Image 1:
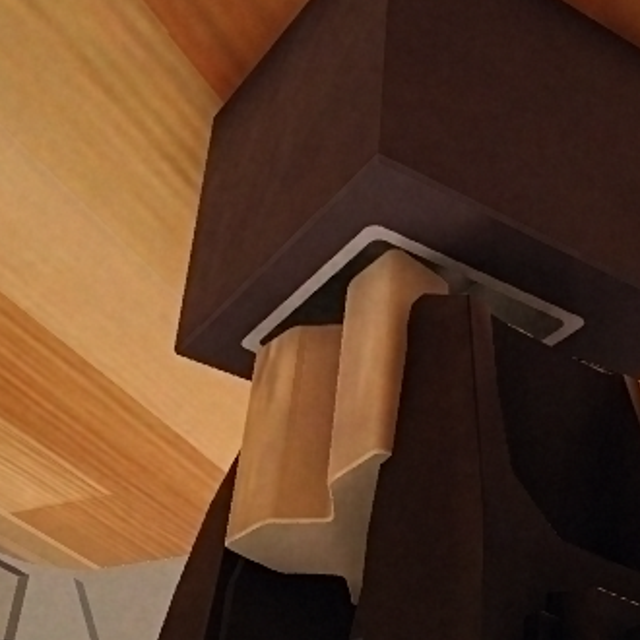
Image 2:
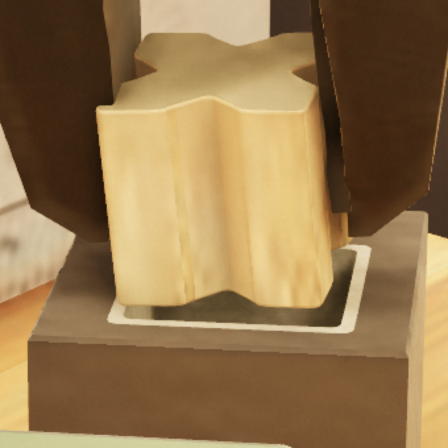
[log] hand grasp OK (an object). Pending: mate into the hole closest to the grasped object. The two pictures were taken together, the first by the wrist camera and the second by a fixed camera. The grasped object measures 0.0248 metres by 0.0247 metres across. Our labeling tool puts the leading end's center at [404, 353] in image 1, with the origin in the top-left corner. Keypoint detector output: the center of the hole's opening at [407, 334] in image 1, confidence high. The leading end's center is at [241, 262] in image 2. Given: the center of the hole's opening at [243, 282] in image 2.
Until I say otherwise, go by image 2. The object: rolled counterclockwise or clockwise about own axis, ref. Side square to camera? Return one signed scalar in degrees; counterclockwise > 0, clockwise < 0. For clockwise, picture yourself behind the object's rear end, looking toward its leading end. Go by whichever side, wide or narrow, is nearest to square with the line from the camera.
-14.7

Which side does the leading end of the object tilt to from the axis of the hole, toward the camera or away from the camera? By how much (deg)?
away, 4.1 degrees

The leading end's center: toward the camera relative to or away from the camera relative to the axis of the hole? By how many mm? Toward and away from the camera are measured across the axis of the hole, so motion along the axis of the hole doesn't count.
toward, 0.4 mm

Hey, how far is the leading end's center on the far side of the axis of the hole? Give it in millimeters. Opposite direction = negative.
-0.4

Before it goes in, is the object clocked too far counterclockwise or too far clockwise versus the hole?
clockwise

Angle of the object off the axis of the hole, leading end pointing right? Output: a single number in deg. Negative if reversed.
5.5

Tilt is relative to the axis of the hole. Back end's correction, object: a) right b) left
a

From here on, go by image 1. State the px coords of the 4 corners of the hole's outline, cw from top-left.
[253, 344], [376, 236], [569, 323], [431, 412]

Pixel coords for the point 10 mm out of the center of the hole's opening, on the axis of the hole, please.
[404, 411]

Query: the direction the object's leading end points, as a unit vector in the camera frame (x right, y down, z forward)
[0.06, -0.75, 0.66]

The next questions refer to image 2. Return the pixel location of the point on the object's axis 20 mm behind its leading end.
[227, 108]

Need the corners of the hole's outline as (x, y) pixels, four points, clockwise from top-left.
[151, 240], [357, 249], [342, 328], [121, 318]

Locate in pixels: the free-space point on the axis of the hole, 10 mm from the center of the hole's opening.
[244, 204]

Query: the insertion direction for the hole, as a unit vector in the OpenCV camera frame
[-0.04, 0.95, 0.31]

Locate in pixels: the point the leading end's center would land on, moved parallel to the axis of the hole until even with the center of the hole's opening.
[241, 284]

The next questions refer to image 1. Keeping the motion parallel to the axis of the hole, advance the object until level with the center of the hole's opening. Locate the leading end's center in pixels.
[405, 332]

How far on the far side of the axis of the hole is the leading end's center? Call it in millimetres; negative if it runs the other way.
-0.4
